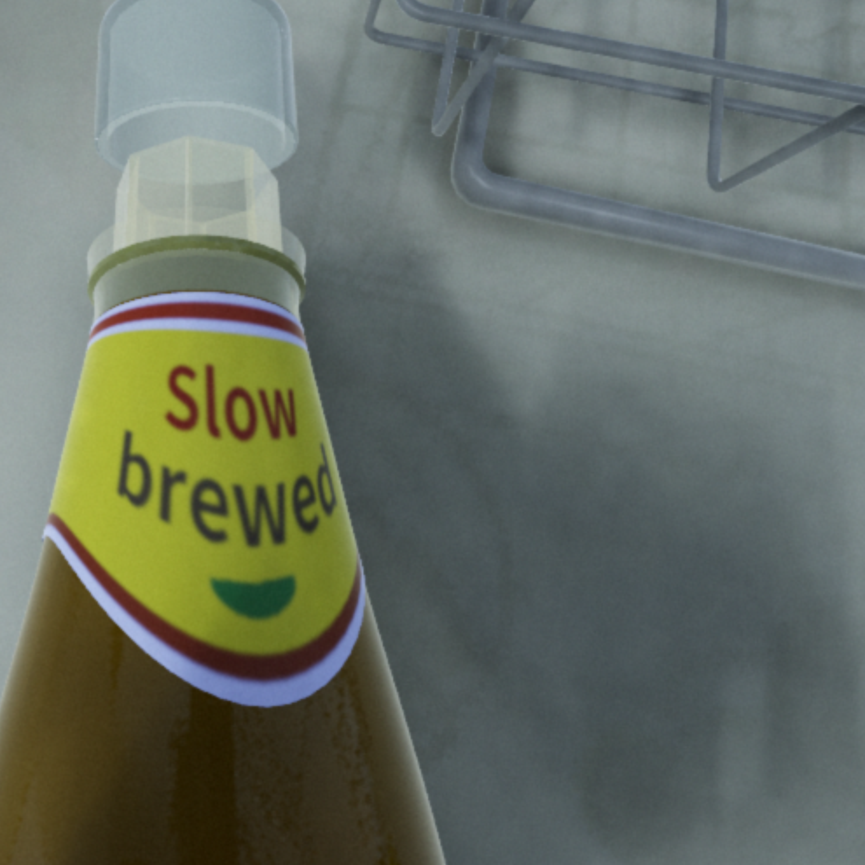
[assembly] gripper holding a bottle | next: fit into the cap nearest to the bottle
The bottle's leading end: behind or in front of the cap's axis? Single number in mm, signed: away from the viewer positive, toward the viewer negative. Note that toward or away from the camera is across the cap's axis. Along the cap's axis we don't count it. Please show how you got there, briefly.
Leading end at (196, 185), cap at (196, 147)
Gap along the axis ≈ 3.6 mm
Pushed straight in, it lands at (196, 165)
Its miss has a component of 17.3 px away from the viewer
Scale that way ≈ 2.53 px/mm
Offset = 17.3 / 2.53 = 6.8 mm
Answer: 6.8

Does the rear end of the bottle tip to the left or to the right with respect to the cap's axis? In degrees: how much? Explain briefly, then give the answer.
Leading end at (196, 185)
50 mm back along its center line: (198, 500)
If it were straight, that would be at (199, 506)
The difference has a component of 1.1 px to the left
At about 7.24 px/mm, that's 1.1 / 7.24 = 0.2 mm
Its rear end leans asin(0.2 / 50) = 0° that way
Answer: 0°

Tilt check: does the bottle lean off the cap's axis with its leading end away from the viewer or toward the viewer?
Away

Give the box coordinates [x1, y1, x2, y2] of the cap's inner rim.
[108, 106, 285, 180]

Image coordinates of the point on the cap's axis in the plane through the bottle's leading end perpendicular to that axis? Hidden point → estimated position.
(196, 168)
